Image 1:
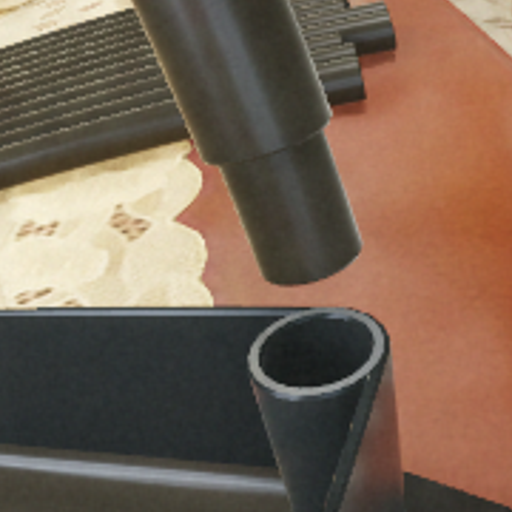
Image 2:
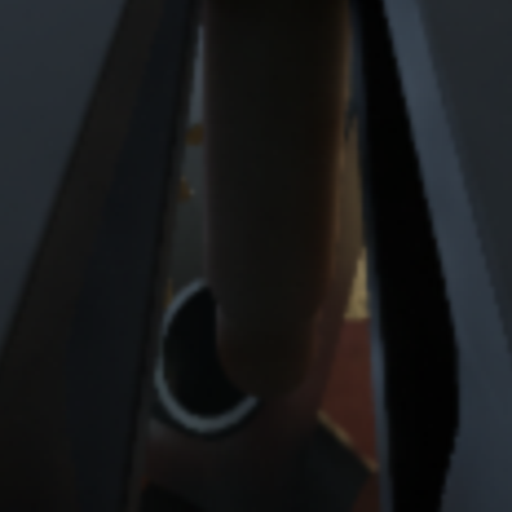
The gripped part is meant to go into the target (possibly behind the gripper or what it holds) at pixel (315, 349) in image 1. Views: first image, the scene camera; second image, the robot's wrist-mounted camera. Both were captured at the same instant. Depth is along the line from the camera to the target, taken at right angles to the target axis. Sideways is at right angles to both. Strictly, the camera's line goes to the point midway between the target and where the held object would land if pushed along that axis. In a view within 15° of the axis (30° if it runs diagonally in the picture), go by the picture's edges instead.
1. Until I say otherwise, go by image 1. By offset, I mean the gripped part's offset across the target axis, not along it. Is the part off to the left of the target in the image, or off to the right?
It's off to the right.
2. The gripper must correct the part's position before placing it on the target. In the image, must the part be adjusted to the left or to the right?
To the left
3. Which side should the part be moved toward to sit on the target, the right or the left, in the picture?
left
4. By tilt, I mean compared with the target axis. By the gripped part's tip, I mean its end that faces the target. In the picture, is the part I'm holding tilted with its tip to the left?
No
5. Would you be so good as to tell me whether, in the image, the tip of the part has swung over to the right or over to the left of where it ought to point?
It has swung 5.9° over to the right.
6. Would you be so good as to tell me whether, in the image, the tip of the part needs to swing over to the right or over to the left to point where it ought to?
It needs to swing 5.9° over to the left.
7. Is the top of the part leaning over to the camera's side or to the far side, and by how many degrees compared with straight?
To the far side, 9.6 degrees.
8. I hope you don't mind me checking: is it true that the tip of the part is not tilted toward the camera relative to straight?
No
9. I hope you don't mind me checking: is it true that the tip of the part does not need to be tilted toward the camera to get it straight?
Yes
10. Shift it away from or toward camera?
Toward
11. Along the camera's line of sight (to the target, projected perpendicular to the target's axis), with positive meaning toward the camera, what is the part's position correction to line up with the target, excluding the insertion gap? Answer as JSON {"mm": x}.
{"mm": 8.6}
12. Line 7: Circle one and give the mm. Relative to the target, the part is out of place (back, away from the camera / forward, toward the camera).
Back, away from the camera, 8.6 mm
